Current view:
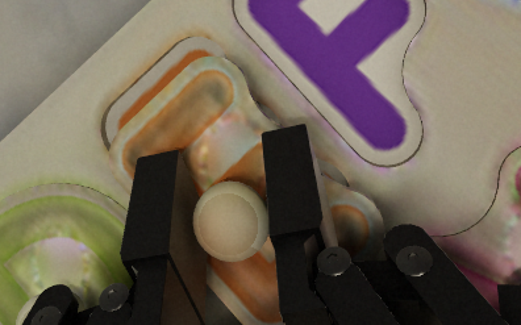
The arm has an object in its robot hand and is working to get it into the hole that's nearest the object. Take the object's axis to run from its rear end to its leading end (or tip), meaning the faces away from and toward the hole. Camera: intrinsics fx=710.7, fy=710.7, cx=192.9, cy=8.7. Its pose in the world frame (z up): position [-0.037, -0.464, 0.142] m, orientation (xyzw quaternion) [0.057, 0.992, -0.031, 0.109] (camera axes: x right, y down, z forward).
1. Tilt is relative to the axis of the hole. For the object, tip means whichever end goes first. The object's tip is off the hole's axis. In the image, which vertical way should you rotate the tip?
Up

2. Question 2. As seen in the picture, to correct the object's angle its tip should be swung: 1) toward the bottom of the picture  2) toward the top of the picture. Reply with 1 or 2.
2

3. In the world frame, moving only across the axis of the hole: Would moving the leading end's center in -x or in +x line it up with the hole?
+x

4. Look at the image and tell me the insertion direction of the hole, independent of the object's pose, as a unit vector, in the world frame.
[0.00, 0.00, -1.00]

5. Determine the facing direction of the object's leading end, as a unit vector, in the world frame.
[0.00, 0.06, -1.00]

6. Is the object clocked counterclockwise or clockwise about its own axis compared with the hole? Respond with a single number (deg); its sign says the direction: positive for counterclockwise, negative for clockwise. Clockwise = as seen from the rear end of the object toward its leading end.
1

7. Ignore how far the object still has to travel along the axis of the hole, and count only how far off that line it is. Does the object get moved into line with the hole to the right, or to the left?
left

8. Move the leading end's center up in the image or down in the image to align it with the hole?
Up

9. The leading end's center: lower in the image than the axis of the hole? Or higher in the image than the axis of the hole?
Lower

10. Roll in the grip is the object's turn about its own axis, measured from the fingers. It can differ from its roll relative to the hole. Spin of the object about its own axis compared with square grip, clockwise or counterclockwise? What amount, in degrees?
32° counterclockwise

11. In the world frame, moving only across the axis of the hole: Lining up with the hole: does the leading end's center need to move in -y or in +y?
-y
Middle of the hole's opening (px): (220, 161)
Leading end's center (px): (242, 189)
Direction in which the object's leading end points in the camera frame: [0.22, 0.11, 0.97]

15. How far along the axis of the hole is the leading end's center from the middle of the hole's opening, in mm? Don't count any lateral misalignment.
Hard to tell from nearly end-on: roughly 5 to 20 mm. A side view would help.
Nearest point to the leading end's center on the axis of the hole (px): (211, 168)
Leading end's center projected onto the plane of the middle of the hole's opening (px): (249, 181)
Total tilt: 3°
